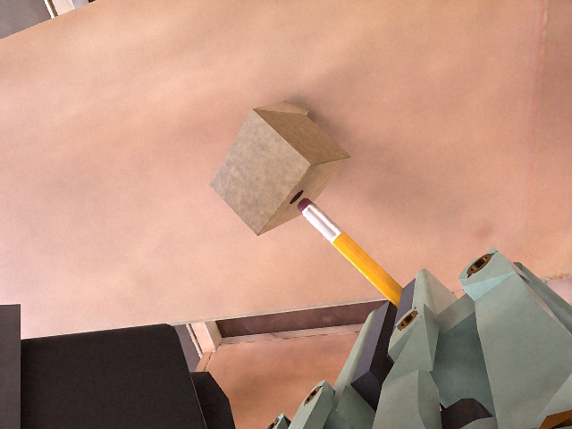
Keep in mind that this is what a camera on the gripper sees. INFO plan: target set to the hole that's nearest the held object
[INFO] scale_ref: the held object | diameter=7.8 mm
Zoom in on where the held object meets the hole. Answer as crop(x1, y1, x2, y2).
crop(270, 150, 370, 250)
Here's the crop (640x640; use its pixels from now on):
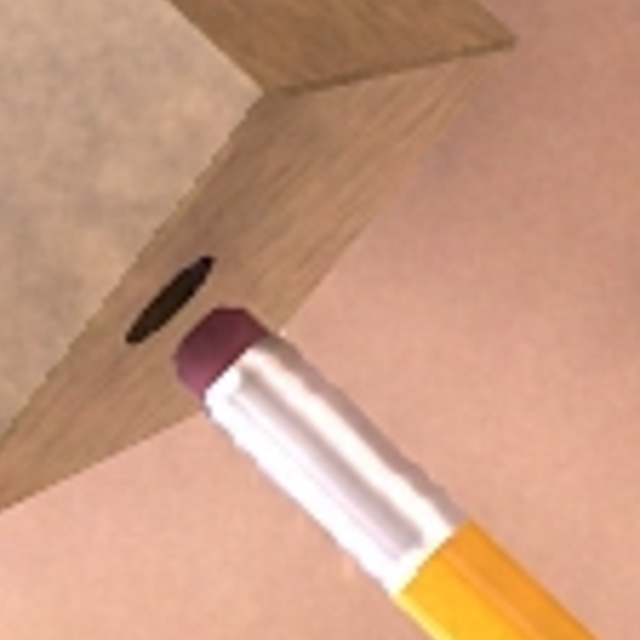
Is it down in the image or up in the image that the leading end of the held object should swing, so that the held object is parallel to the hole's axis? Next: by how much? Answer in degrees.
0°
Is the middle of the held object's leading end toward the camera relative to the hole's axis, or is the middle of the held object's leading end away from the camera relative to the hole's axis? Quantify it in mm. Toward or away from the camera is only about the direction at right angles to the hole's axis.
Away, 1.7 mm
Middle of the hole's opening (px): (170, 301)
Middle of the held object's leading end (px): (198, 331)
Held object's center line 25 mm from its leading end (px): (464, 590)
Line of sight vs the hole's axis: 77°
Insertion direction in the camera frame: [-0.69, -0.70, 0.21]
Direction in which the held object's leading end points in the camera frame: [-0.69, -0.69, 0.21]
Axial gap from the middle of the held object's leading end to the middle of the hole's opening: 2.5 mm
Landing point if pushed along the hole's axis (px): (173, 306)
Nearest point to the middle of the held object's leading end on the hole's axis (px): (196, 326)
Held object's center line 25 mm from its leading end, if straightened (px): (462, 592)
